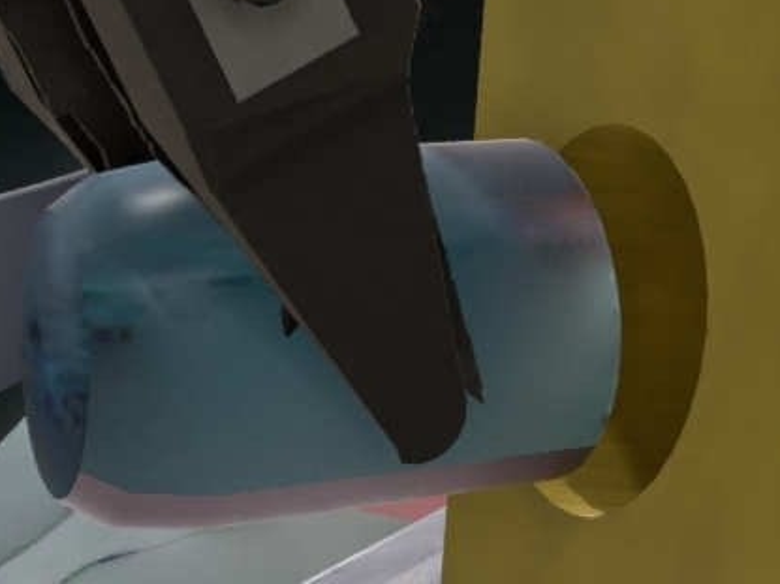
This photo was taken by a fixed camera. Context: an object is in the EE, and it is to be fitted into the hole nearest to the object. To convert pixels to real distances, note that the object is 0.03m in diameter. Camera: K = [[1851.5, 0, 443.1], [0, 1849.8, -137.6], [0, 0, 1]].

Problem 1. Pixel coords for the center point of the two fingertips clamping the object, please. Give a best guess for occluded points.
(368, 403)

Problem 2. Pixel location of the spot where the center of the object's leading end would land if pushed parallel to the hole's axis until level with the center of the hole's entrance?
(592, 311)

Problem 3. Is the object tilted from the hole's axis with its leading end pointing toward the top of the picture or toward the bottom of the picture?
up

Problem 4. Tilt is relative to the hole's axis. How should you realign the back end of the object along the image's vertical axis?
Tilt it up

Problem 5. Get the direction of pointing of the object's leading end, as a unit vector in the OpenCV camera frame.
[0.90, 0.02, 0.43]

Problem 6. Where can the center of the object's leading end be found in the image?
(538, 305)

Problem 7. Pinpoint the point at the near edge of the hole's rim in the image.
(707, 327)

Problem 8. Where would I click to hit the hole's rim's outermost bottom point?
(574, 515)

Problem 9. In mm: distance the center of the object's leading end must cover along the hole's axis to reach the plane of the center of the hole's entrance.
5.8 mm

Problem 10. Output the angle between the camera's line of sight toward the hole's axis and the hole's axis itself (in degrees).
57 degrees

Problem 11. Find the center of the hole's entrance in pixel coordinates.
(593, 314)

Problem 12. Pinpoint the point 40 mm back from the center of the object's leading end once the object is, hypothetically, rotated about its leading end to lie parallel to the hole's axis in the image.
(118, 256)

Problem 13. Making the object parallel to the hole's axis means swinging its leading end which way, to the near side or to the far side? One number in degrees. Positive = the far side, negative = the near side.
3

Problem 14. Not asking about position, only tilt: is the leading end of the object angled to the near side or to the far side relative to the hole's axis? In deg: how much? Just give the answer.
near side, 3 degrees

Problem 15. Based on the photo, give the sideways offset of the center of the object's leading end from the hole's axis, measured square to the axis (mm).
0.3 mm
